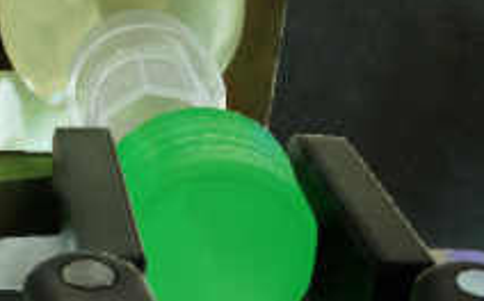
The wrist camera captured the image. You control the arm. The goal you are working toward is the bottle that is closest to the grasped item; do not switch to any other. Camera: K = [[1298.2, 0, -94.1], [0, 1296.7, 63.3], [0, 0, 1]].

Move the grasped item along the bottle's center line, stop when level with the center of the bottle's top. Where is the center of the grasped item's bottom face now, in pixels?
[172, 125]
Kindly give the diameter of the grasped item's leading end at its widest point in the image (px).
194 px
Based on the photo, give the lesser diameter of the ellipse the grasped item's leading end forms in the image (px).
168 px
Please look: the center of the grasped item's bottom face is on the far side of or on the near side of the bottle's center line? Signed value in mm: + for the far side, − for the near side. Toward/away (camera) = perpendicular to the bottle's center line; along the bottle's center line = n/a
-2.7
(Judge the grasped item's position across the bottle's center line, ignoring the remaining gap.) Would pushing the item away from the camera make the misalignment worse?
No
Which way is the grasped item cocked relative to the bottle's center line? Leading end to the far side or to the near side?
Near side
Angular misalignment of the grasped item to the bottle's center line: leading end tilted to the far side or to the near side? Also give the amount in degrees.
Near side, 2°
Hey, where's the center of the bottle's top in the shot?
[157, 146]
